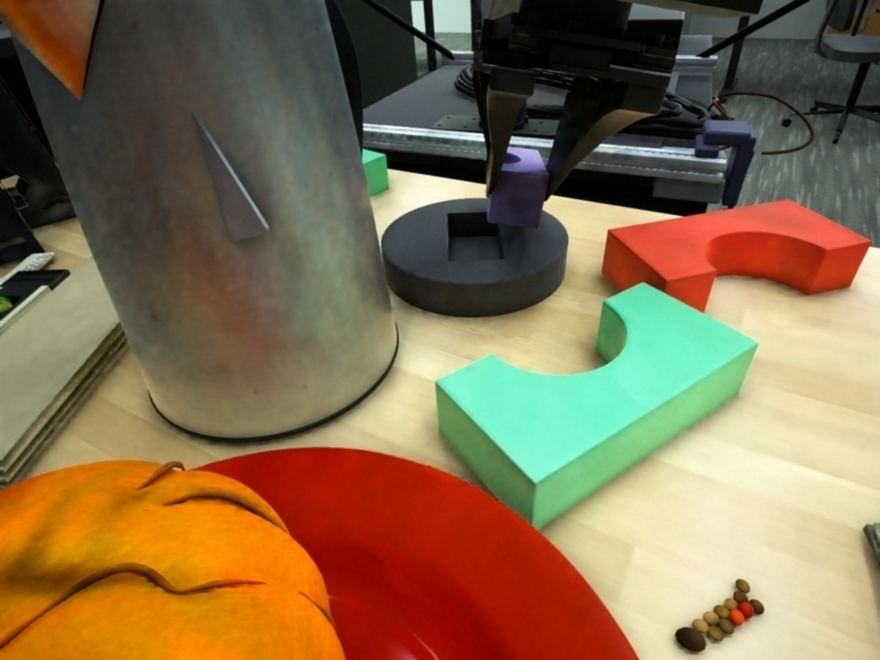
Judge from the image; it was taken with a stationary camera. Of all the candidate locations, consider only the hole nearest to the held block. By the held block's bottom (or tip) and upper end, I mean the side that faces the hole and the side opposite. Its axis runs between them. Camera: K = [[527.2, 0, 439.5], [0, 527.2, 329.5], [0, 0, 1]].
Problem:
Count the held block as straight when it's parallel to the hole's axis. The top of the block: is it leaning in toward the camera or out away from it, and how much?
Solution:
Out away from the camera, 6 degrees

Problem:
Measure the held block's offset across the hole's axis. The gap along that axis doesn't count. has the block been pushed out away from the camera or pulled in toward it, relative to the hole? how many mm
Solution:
pushed out away from the camera, 14 mm

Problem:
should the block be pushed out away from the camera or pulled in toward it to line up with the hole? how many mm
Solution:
pulled in toward the camera, 14 mm

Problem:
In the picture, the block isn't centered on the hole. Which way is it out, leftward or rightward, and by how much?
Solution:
Rightward, 27 mm

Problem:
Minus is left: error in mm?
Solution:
27 mm

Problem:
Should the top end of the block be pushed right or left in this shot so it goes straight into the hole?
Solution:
Left.

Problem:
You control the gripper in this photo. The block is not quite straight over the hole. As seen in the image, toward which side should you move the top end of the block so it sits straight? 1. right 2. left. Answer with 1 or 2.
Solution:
2
